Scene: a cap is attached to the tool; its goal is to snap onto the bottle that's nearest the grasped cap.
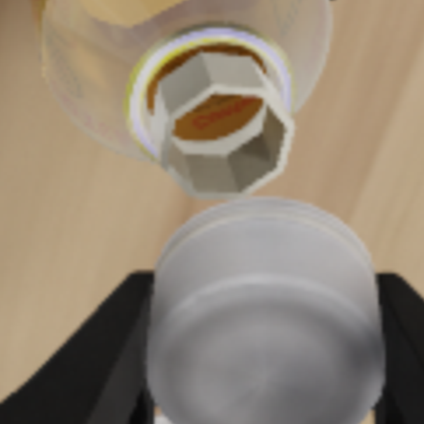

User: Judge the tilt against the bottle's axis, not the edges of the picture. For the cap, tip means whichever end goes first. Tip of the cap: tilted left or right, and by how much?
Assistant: Right by 11°
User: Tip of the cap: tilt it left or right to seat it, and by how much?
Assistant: Left by 11°
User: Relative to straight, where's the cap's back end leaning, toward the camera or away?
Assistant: It's leaning toward the camera.
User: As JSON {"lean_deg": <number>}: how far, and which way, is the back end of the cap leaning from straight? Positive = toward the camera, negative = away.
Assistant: {"lean_deg": 6}
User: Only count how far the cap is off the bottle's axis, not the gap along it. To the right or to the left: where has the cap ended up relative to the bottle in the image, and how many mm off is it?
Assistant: To the left, 2 mm
